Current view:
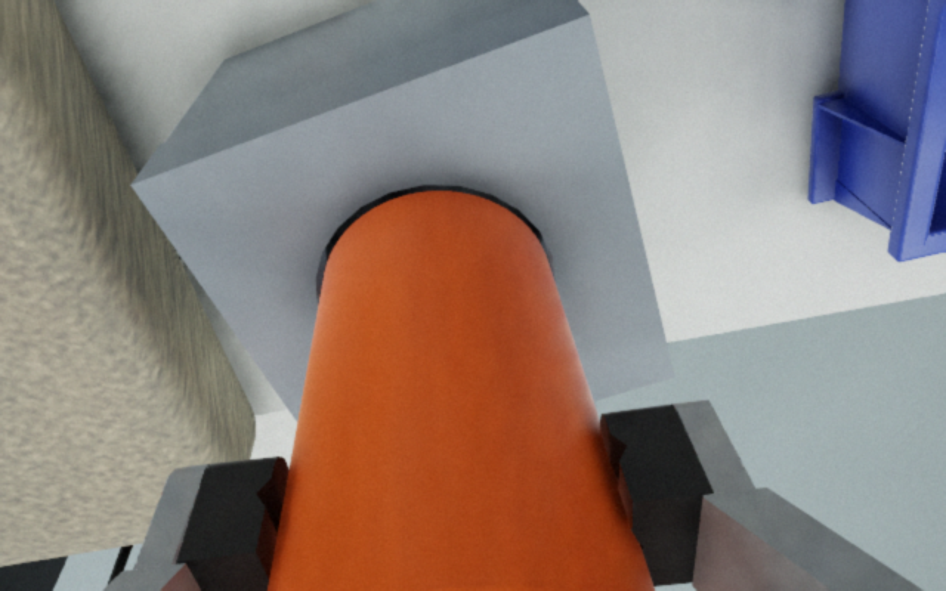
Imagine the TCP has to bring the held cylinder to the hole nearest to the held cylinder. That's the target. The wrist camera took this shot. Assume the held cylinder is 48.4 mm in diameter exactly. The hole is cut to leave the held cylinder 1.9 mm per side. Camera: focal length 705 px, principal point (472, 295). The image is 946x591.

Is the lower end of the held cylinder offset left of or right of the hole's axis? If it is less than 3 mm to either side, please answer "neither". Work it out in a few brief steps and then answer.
Leading end at (438, 292), hole at (437, 293)
Gap along the axis ≈ 3.6 mm
Pushed straight in, it lands at (437, 283)
Its miss has a component of 1.0 px right
Scale that way ≈ 4.57 px/mm
Offset = 1.0 / 4.57 = 0.2 mm
Answer: neither

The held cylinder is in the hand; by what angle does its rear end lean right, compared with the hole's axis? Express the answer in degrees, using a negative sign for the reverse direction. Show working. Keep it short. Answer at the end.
Leading end at (438, 292)
50 mm back along its center line: (450, 470)
If it were straight, that would be at (449, 474)
The difference has a component of 1.4 px right
At about 6.44 px/mm, that's 1.4 / 6.44 = 0.2 mm
Its rear end leans asin(0.2 / 50) = 0° that way
Answer: 0

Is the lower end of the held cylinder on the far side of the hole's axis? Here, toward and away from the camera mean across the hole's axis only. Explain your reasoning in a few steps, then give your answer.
Leading end at (438, 292), hole at (437, 293)
Gap along the axis ≈ 3.6 mm
Pushed straight in, it lands at (437, 283)
Its miss has a component of 10.4 px towards the camera
Scale that way ≈ 3.77 px/mm
Offset = 10.4 / 3.77 = 2.8 mm
Answer: no
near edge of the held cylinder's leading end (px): (432, 189)
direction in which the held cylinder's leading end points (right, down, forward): [-0.08, -0.56, 0.83]
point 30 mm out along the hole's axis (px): (443, 385)
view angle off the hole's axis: 35°
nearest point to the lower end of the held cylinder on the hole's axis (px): (438, 302)
